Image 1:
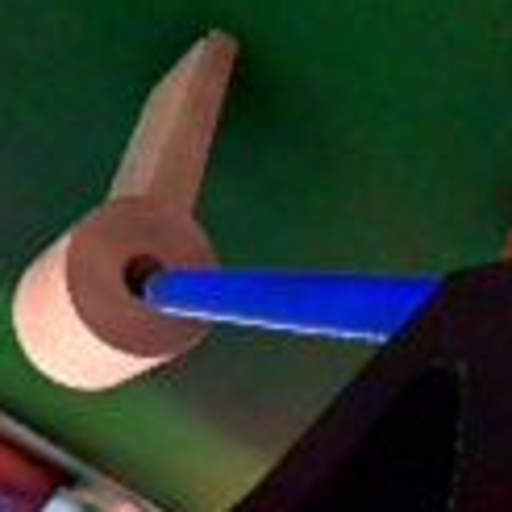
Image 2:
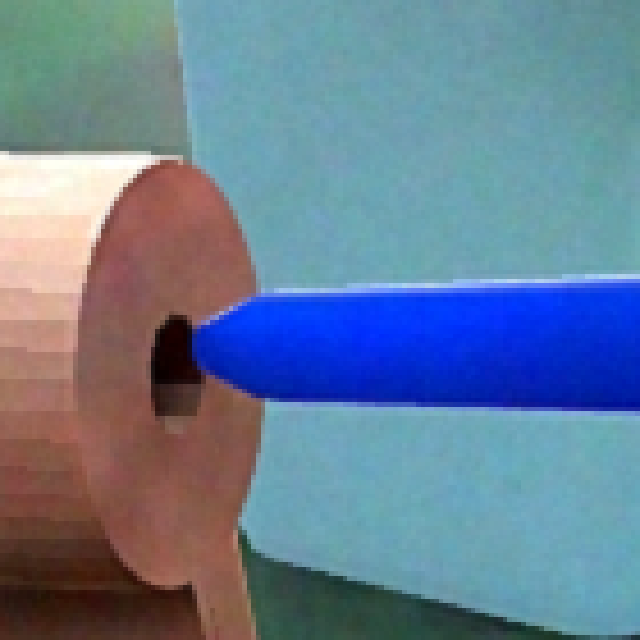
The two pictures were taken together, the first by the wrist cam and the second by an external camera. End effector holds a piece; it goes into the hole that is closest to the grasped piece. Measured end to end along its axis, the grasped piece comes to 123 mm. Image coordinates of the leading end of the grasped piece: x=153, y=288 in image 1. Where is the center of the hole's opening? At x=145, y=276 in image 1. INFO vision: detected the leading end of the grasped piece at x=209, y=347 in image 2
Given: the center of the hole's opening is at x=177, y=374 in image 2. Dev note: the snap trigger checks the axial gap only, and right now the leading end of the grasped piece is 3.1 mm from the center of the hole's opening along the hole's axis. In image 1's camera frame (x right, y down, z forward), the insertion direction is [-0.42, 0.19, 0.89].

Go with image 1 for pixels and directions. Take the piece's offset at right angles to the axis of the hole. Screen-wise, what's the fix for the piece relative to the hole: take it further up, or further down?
Take it further up on the screen.
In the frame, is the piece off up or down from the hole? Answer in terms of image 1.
down
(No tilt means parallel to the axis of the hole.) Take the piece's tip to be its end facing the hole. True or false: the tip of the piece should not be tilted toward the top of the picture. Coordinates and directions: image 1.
True
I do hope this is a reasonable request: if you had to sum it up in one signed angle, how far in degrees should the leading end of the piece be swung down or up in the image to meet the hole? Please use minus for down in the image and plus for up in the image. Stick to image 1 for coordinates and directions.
-14°
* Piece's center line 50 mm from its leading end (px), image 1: x=360, y=304
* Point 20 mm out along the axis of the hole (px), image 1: x=191, y=244
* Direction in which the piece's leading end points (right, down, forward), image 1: [-0.58, -0.07, 0.81]
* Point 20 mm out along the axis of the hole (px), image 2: x=484, y=382
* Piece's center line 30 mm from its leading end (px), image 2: x=614, y=344
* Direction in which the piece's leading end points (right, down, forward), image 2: [-0.86, -0.03, 0.50]
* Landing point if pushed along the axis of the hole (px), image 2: x=161, y=345
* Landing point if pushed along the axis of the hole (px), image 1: x=146, y=293
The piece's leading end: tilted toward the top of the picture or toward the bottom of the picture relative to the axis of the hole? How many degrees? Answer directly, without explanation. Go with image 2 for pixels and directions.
Down, 1 deg
